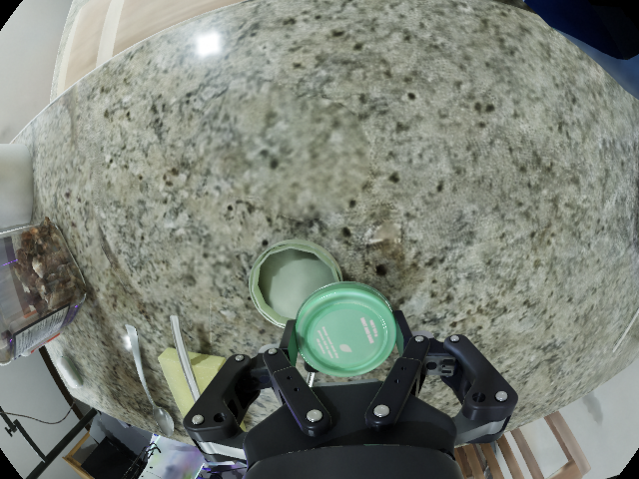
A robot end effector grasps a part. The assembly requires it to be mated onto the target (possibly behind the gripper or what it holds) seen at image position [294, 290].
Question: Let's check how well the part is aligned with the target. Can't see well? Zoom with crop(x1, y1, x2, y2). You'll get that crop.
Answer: crop(200, 170, 460, 430)
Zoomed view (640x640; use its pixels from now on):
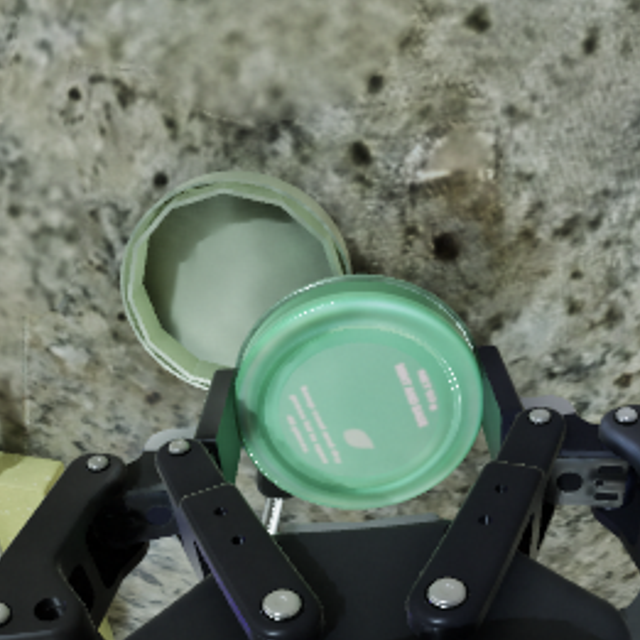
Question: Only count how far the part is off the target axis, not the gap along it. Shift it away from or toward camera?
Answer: Toward
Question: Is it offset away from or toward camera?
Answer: Away
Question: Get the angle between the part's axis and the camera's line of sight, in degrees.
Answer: 30°
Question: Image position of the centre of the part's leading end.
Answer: [358, 389]
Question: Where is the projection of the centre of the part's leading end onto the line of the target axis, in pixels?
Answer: [230, 300]
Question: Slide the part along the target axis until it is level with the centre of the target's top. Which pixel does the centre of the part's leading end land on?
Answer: [358, 384]
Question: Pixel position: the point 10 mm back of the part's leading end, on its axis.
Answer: [359, 407]
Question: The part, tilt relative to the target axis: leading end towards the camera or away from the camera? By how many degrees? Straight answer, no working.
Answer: Away, 2°
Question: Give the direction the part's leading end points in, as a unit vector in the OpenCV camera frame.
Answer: [0.07, -0.18, 0.98]
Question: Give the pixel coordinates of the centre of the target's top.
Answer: [232, 296]
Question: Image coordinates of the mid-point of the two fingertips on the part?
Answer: [357, 377]
